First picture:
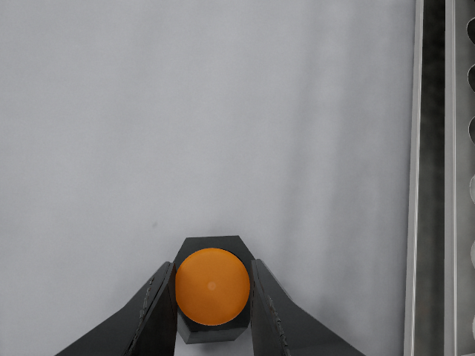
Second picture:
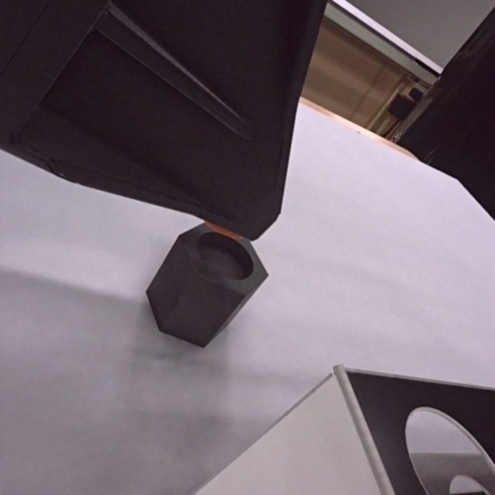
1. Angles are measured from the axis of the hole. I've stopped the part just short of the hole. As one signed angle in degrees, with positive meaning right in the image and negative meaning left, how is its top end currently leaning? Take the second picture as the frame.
-13°

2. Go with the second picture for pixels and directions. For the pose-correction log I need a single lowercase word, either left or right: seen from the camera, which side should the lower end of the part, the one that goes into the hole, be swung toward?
left

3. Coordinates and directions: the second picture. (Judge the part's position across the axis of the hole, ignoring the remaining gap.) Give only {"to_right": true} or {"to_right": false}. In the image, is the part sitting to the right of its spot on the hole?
{"to_right": false}

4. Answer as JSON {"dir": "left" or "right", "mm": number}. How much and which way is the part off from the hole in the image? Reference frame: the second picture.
{"dir": "left", "mm": 5.3}

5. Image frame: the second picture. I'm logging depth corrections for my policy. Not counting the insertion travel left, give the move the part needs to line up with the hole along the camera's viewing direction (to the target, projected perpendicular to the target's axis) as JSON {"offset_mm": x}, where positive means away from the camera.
{"offset_mm": 1.9}

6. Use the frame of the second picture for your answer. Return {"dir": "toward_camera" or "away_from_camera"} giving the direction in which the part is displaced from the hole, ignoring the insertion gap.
{"dir": "toward_camera"}

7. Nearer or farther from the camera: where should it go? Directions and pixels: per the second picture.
farther
